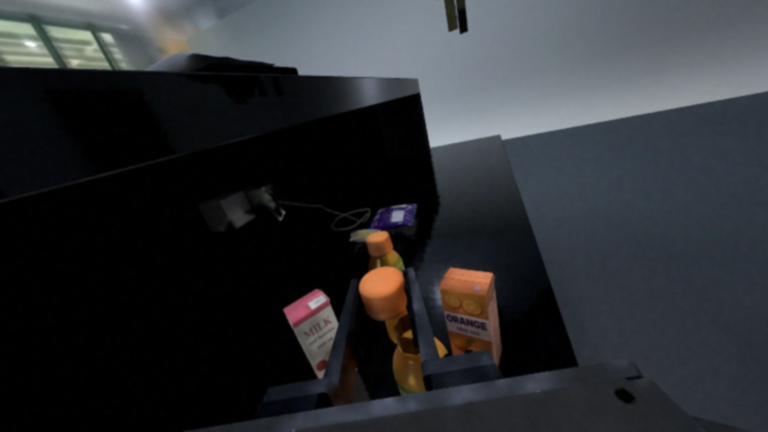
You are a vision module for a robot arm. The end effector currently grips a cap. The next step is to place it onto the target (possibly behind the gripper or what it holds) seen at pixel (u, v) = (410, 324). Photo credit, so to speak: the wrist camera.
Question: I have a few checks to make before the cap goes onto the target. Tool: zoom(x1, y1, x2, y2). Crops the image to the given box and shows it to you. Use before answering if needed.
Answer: zoom(340, 240, 480, 380)
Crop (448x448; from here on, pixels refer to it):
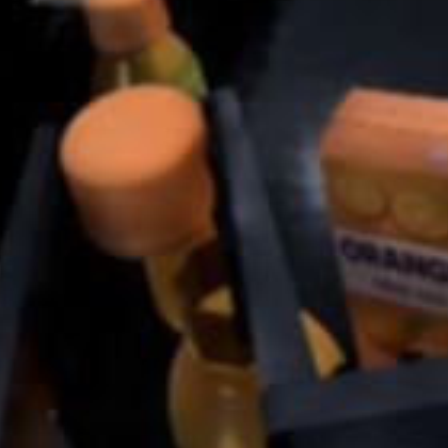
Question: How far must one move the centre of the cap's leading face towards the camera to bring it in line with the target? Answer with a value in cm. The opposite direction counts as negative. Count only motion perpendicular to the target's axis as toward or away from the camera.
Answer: -0.08
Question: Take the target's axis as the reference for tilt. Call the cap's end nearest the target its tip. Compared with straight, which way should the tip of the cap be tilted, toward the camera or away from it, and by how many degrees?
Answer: Toward the camera, 3°
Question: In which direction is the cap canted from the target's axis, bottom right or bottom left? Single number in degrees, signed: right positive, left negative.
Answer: 1
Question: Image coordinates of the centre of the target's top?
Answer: [224, 270]
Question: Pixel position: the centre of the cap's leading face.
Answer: [152, 198]
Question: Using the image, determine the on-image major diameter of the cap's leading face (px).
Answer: 147
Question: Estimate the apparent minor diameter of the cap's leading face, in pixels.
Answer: 104
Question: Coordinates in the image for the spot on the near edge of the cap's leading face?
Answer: [166, 253]
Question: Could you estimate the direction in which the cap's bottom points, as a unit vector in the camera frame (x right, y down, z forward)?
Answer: [0.25, 0.87, 0.43]
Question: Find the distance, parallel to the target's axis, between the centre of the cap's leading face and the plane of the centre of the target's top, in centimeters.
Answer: 2.58 cm
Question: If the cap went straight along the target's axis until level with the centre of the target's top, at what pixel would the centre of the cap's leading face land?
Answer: [180, 287]
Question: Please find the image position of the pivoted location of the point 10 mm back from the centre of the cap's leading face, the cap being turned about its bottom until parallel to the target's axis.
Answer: [141, 161]
